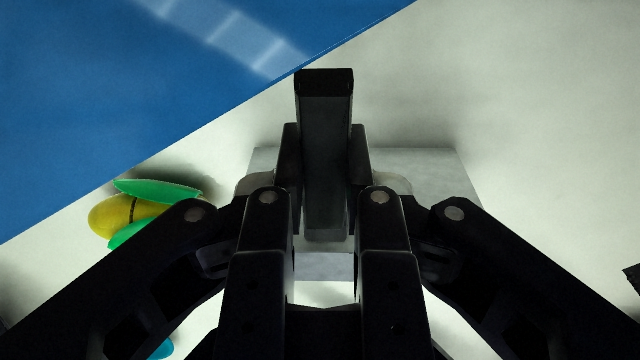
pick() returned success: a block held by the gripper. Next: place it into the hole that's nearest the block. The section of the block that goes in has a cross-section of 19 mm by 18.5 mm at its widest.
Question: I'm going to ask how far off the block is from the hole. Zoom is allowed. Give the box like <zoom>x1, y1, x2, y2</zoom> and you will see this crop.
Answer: <zoom>210, 30, 520, 340</zoom>
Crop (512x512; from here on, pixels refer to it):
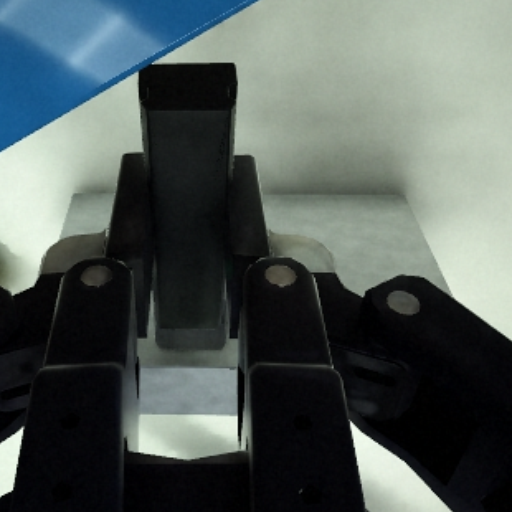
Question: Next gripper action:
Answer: Swing the block's rear end 11 deg away from the viewer, pivoting on its leading end. Move the block 6.0 mm away from the viewer. Then slide it straight in.
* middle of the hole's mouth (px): (189, 322)
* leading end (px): (187, 303)
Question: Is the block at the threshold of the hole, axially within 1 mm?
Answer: no
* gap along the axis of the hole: 13.5 mm
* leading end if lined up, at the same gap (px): (189, 288)
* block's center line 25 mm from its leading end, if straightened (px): (187, 227)
